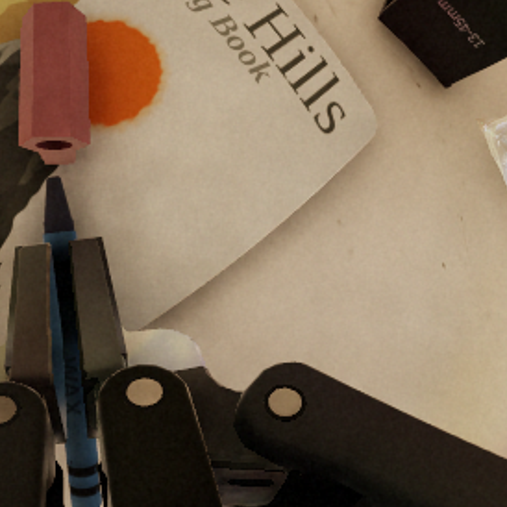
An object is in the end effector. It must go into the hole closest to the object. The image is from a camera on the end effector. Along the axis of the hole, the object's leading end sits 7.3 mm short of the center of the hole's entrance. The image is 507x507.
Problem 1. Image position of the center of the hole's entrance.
(54, 145)
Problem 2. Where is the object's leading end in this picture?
(53, 177)
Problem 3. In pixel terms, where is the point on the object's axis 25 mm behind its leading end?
(64, 284)
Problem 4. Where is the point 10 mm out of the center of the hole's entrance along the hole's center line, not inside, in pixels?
(54, 187)
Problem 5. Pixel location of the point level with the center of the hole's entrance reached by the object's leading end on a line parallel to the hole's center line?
(53, 147)
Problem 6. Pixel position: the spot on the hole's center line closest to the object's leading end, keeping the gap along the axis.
(54, 176)
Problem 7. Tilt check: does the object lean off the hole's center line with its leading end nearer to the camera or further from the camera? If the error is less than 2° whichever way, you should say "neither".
neither
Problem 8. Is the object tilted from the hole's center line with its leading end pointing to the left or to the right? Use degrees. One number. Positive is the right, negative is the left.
-6
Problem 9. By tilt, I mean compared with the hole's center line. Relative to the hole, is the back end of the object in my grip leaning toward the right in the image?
Yes
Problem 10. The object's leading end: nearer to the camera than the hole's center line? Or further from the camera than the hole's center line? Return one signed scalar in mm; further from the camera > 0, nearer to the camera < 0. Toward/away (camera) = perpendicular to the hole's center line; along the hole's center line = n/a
2
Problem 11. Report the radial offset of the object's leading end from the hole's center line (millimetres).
2
